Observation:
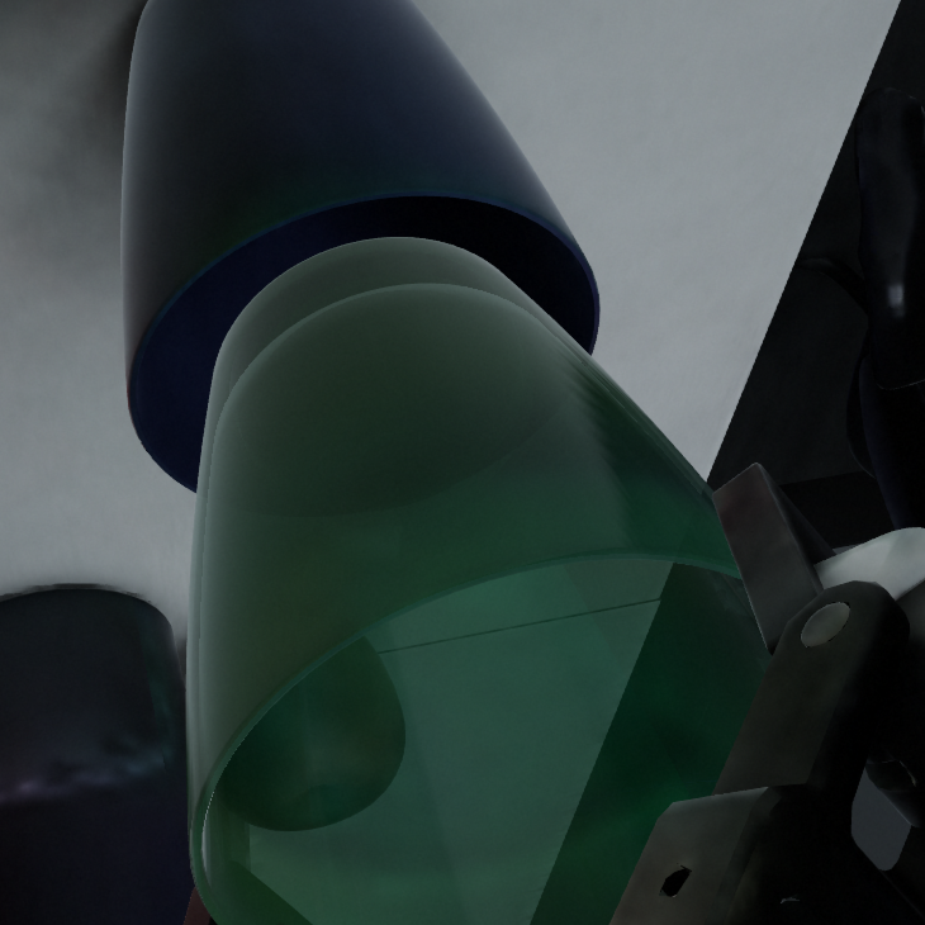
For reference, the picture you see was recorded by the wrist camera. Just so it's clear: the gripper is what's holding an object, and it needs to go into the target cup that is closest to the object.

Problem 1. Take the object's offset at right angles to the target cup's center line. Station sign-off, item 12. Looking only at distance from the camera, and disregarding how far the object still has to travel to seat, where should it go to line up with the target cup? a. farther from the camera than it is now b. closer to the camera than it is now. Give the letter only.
a
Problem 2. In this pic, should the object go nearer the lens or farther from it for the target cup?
Farther
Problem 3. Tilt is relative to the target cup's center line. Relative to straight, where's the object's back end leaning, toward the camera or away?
It's leaning toward the camera.
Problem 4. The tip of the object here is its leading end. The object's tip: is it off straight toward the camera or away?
Away, by 13.9°.
